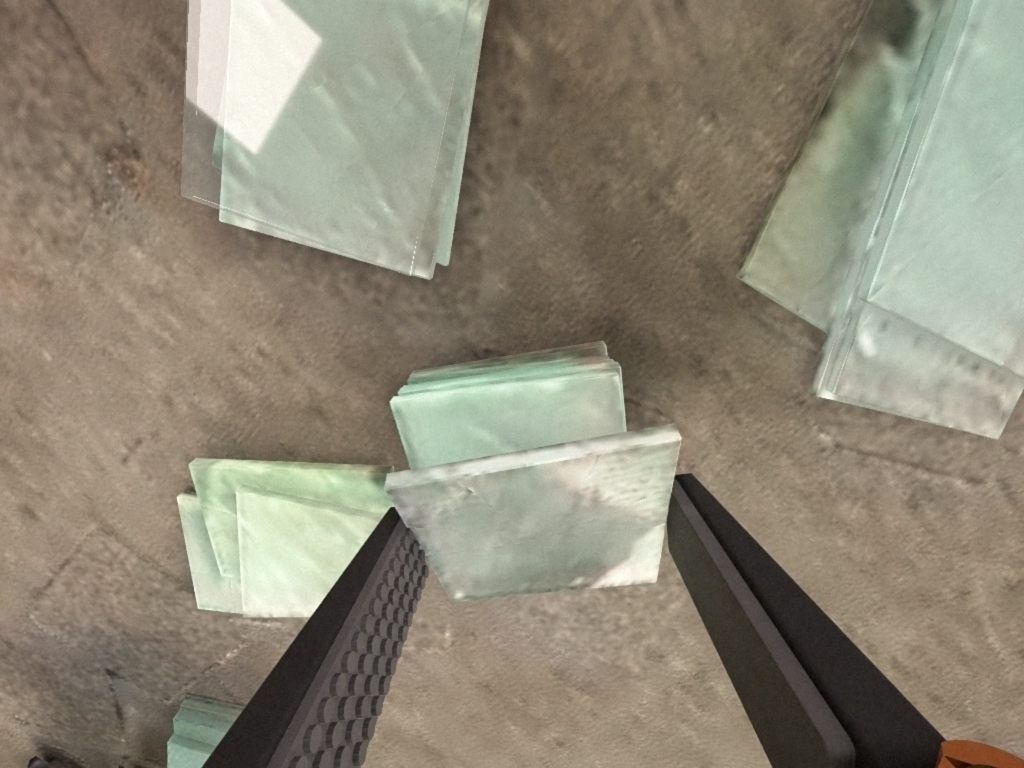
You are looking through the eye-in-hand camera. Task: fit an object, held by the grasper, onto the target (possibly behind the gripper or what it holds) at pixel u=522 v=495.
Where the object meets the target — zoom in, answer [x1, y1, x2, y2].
[320, 200, 820, 700]
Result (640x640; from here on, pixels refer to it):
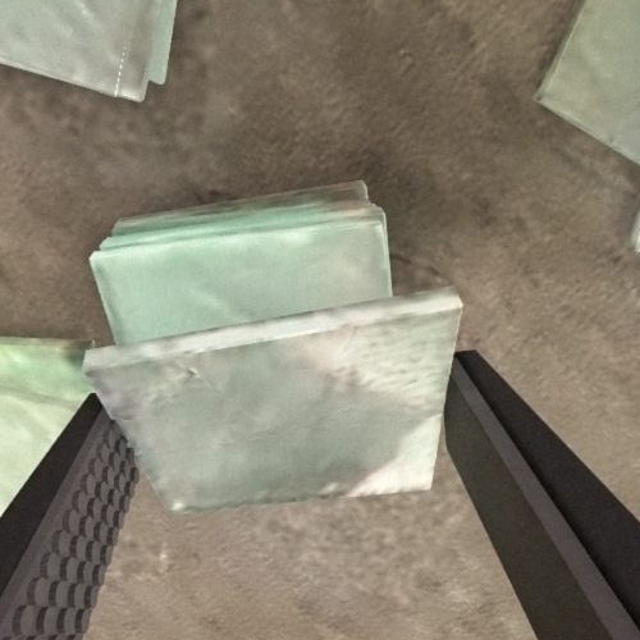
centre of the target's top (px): [259, 378]
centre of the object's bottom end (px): [281, 417]
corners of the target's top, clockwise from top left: [87, 259], [384, 216], [406, 480], [159, 507]
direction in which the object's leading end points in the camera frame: [-0.03, -0.66, 0.75]
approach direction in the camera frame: [0.02, -0.36, 0.93]
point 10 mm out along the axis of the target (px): [258, 406]
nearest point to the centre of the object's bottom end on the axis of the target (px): [258, 417]
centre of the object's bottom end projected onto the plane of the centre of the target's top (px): [279, 378]
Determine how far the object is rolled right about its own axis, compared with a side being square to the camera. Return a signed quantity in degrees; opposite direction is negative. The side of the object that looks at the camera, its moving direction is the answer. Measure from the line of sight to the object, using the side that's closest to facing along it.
-4
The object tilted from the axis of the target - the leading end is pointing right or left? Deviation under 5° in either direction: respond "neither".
neither
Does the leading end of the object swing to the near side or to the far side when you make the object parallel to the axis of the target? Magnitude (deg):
far side, 20°
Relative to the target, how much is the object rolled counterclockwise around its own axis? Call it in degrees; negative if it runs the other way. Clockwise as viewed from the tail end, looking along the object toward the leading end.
-1
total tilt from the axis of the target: 20°
